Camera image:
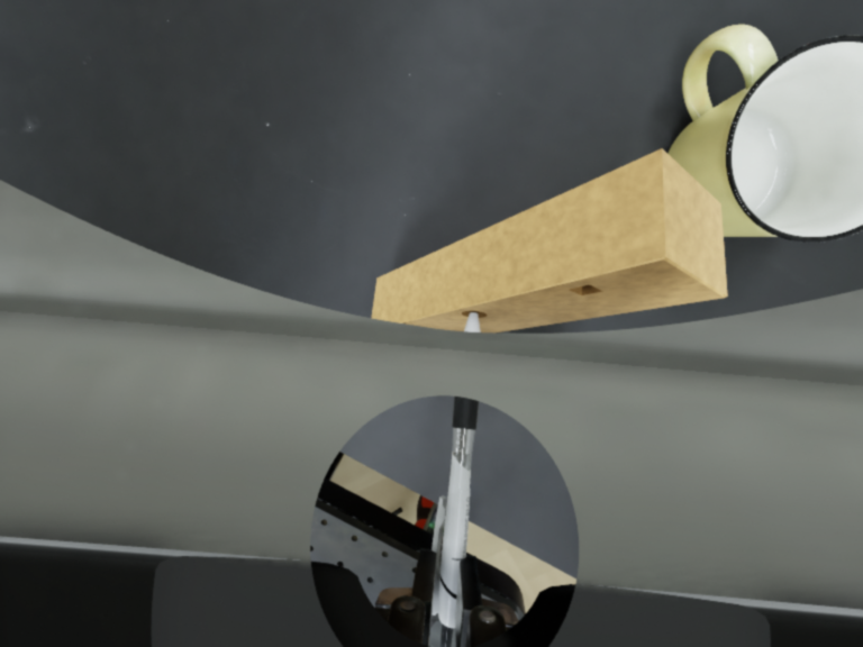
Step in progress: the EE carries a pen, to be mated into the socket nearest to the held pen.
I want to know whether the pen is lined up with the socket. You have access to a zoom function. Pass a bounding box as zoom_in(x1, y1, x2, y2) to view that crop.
zoom_in(400, 250, 520, 370)
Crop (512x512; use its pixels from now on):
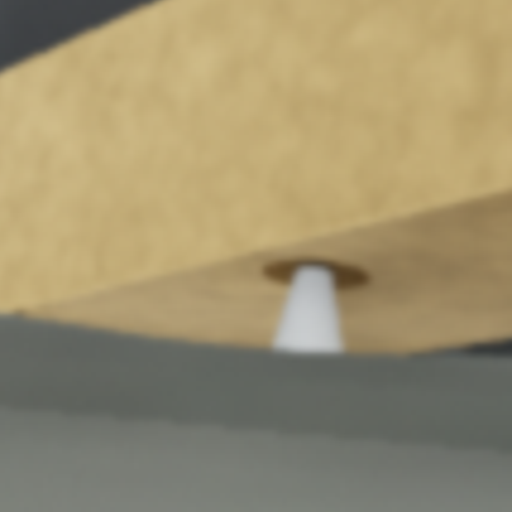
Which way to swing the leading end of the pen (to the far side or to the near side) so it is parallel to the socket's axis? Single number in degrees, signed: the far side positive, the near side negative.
1
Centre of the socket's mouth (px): (316, 275)
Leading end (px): (314, 269)
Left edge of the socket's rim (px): (261, 270)
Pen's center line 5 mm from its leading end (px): (310, 313)
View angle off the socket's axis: 75°
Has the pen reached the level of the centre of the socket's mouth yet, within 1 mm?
Yes
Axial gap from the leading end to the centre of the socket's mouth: 0.3 mm
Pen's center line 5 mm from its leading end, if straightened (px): (310, 313)
